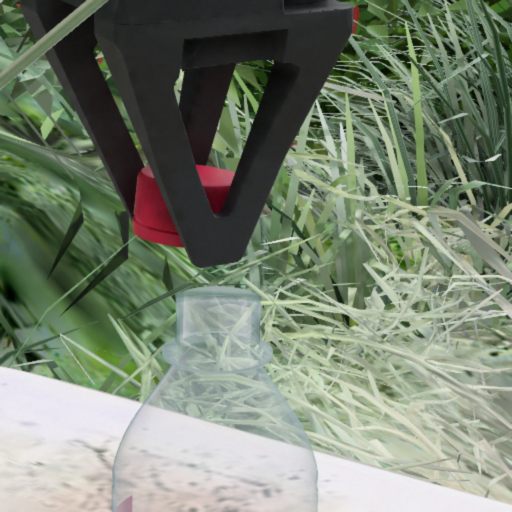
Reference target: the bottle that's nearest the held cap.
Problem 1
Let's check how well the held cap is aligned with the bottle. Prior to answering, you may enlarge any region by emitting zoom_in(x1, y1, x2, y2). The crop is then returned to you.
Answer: zoom_in(70, 120, 350, 400)
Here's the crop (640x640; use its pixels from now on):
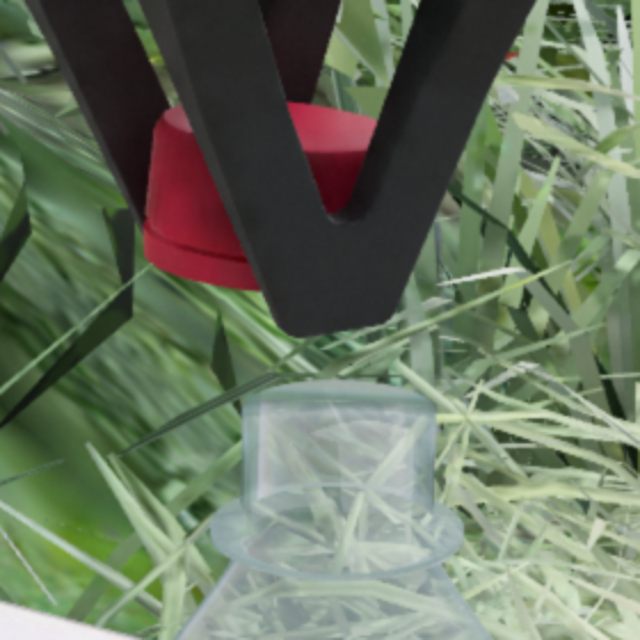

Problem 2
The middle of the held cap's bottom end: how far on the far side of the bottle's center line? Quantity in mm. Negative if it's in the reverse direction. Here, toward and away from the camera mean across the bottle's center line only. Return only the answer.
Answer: -2.0

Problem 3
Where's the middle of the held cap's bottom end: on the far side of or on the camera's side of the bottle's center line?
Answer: camera's side

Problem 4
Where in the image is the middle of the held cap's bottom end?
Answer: [268, 261]

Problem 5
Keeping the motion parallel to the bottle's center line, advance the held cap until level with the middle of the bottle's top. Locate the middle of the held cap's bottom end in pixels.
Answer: [267, 414]

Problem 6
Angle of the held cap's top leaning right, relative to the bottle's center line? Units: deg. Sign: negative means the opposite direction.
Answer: +4

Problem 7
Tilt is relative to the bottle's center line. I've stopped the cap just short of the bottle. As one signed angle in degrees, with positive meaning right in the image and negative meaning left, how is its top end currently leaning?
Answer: 4°

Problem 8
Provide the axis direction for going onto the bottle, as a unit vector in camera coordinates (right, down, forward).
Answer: [-0.02, 0.95, 0.30]

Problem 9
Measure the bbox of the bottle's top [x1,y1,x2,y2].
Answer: [242, 379, 436, 442]

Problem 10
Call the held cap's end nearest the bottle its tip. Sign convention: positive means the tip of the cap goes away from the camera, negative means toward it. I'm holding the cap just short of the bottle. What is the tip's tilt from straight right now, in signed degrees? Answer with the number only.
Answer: -3

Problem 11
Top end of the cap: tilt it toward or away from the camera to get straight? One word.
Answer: toward

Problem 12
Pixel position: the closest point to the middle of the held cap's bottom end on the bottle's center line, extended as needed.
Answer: [341, 258]

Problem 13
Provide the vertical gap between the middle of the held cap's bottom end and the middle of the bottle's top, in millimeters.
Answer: 20.4

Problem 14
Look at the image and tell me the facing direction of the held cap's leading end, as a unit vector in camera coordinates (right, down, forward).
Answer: [-0.10, 0.96, 0.25]

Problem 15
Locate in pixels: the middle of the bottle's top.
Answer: [338, 410]

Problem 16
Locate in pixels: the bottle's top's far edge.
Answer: [338, 379]

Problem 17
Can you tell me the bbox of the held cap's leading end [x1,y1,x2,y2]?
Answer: [142, 230, 393, 294]

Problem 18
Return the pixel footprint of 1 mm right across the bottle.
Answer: 7.8

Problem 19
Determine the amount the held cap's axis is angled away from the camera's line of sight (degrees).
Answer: 76
